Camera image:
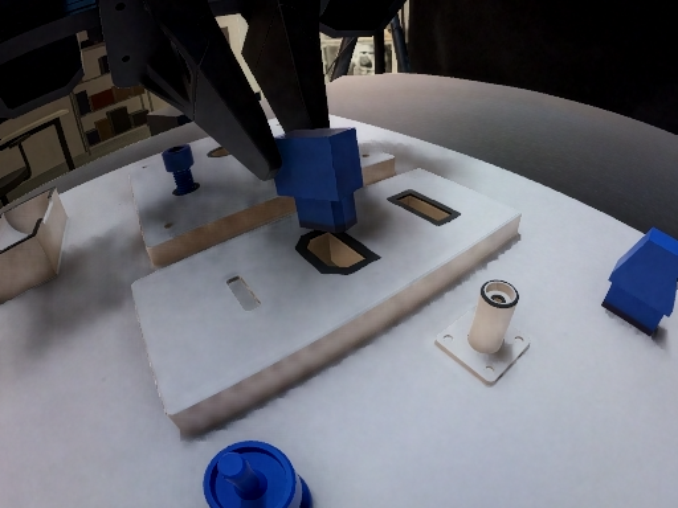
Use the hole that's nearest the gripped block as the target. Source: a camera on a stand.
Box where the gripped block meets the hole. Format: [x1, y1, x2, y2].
[230, 110, 420, 300]
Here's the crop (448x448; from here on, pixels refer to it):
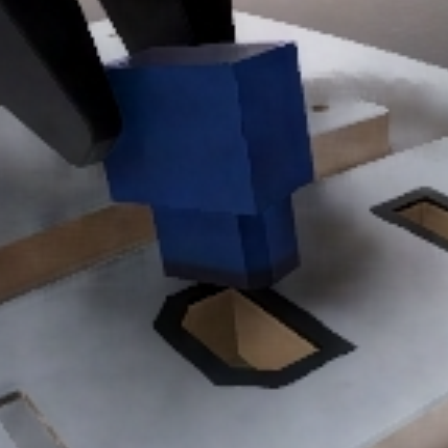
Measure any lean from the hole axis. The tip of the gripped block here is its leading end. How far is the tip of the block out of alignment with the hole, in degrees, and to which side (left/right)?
4 degrees, right
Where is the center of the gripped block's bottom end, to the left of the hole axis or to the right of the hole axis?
left
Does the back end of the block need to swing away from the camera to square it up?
No
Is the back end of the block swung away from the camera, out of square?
Yes
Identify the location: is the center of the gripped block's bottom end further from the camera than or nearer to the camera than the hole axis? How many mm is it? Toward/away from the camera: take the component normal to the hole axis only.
8 mm further
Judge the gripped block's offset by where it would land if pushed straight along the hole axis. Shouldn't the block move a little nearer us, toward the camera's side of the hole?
Yes
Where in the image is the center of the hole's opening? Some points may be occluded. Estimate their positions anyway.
x=240, y=327
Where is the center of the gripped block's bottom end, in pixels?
x=225, y=269
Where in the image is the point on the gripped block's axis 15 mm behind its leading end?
x=204, y=152
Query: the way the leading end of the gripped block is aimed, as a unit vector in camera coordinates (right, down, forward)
[0.14, 0.86, 0.48]
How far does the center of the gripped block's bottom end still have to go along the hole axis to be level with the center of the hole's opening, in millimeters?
4 mm
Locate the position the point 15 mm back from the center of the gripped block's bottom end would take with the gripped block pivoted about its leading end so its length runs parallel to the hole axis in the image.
x=213, y=156
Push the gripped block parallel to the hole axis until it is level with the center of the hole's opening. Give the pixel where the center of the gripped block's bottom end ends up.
x=227, y=293
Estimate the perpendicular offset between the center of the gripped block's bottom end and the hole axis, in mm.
8
